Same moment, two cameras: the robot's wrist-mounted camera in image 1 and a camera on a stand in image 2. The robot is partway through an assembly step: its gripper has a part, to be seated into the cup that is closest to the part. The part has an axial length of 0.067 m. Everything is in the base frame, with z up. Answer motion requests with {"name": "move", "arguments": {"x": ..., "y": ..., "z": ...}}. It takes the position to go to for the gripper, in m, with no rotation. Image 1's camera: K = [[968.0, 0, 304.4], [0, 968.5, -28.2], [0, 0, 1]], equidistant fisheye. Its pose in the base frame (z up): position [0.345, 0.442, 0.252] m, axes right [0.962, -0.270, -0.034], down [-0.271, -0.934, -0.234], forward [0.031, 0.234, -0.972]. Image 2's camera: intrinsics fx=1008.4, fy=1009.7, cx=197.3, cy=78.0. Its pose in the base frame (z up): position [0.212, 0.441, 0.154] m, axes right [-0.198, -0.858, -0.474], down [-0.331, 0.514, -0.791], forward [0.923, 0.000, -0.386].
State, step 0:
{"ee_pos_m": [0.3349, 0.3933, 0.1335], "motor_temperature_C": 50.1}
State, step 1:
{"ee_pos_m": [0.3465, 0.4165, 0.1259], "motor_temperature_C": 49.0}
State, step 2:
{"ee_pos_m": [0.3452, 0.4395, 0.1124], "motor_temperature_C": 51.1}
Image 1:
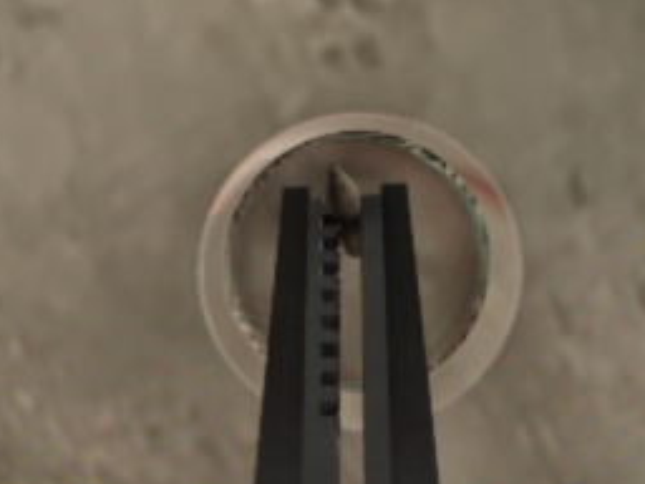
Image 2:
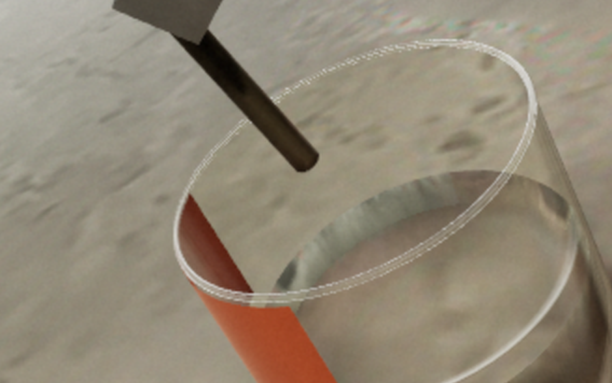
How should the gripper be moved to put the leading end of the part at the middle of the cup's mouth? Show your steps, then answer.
Now at [0.3452, 0.4395, 0.1124]
Move by [-0.0006, -0.0049, -0.0014]
x: 0.3452 - 0.0006 = 0.3446
y: 0.4395 - 0.0049 = 0.4346
z: 0.1124 - 0.0014 = 0.1110
=> {"name": "move", "arguments": {"x": 0.3446, "y": 0.4346, "z": 0.1110}}
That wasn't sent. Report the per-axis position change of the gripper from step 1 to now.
[-0.0013, 0.0230, -0.0135]
